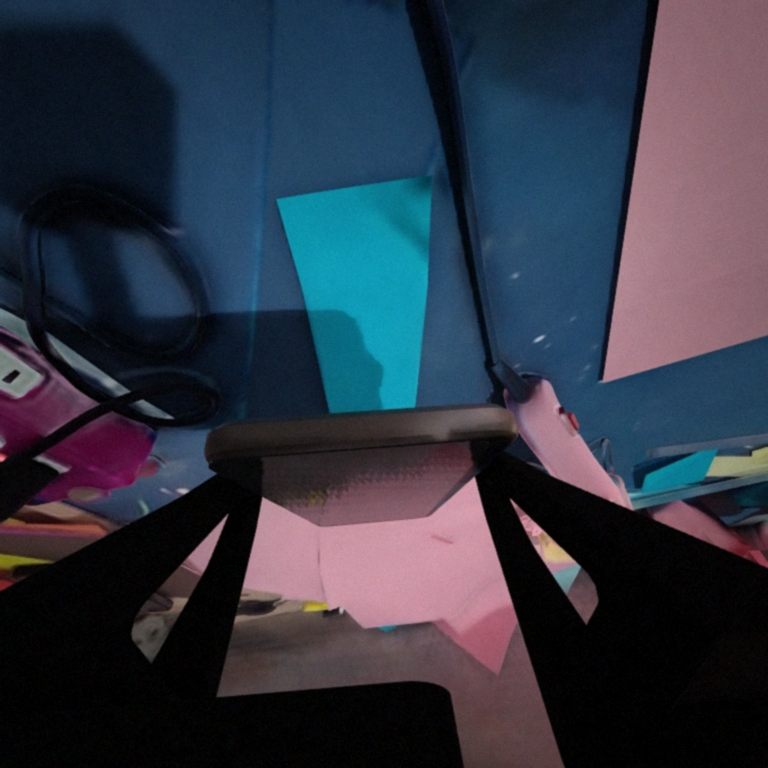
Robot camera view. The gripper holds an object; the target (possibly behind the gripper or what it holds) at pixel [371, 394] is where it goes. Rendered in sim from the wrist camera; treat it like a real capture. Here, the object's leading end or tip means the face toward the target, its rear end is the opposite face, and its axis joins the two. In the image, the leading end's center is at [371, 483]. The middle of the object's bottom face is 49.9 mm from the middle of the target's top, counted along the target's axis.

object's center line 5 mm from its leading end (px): [372, 494]
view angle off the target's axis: 46°
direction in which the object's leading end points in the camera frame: [-0.09, -0.87, 0.48]
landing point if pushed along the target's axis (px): [367, 405]
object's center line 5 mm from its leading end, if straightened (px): [372, 493]
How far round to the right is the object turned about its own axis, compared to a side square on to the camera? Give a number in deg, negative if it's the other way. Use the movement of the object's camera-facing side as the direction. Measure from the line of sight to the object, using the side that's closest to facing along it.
0
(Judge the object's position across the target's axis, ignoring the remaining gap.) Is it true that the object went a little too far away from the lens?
Yes
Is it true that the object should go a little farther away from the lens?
No
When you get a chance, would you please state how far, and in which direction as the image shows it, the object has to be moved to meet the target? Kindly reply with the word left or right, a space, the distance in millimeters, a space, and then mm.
right 2.7 mm
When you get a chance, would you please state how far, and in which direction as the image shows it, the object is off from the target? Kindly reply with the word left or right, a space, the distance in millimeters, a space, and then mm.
left 2.7 mm
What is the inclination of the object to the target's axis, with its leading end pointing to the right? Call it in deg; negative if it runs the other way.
-1
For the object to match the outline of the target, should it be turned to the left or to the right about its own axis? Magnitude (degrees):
1° left
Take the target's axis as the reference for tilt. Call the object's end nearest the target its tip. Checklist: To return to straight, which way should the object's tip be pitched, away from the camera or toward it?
The tip should be pitched 17° away from the camera.
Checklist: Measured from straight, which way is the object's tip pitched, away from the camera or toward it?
The tip is pitched 17° toward the camera.
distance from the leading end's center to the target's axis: 9.3 mm
